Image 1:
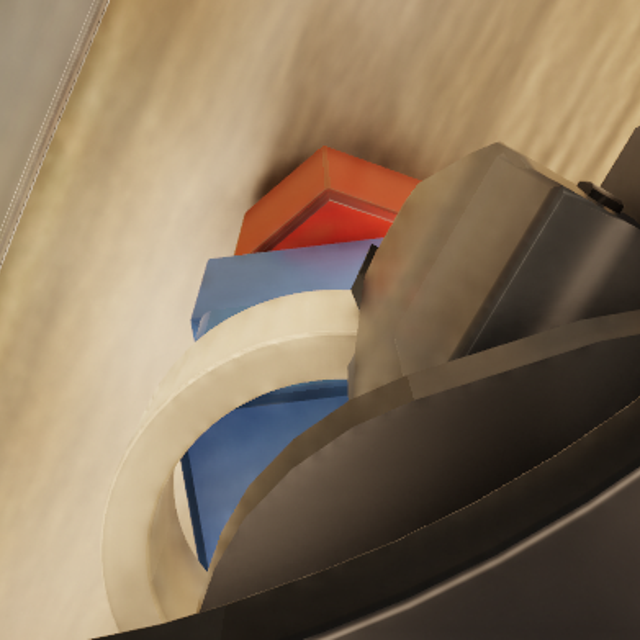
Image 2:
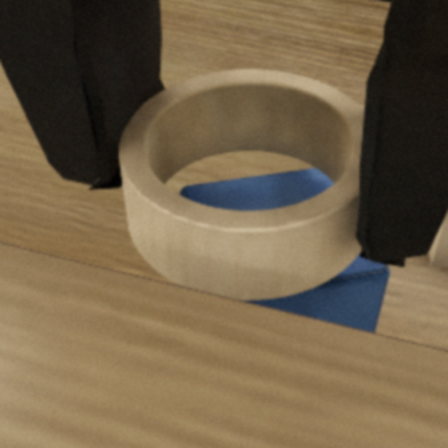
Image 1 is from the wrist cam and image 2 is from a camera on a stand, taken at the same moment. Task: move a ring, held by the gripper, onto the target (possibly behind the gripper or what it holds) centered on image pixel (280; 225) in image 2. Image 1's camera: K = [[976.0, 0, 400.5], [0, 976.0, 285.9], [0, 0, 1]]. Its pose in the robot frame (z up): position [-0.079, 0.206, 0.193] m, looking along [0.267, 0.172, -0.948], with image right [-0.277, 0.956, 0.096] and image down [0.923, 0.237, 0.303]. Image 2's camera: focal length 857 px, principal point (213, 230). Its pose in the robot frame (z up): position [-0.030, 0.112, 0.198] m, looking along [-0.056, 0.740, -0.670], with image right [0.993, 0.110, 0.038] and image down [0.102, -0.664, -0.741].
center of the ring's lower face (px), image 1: (335, 482)
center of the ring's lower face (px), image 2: (249, 211)
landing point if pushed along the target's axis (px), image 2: (247, 226)
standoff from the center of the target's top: 3.3 mm

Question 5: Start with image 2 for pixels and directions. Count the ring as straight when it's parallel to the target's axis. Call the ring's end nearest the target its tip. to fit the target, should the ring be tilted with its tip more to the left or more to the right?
left

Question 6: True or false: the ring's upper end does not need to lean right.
false
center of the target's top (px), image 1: (330, 514)

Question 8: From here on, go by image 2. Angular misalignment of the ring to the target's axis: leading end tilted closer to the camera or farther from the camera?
farther

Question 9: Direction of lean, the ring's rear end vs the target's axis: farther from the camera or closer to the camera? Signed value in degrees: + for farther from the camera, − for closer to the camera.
-1.9
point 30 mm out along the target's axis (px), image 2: (299, 75)
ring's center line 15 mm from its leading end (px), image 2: (248, 141)
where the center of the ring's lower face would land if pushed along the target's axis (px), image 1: (334, 466)

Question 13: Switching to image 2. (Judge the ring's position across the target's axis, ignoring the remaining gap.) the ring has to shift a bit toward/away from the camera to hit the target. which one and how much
away, 1.0 mm

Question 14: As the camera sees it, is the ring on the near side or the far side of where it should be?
the near side

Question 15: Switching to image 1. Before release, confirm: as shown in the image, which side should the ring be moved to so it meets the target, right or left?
Left

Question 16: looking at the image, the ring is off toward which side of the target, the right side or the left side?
the right side
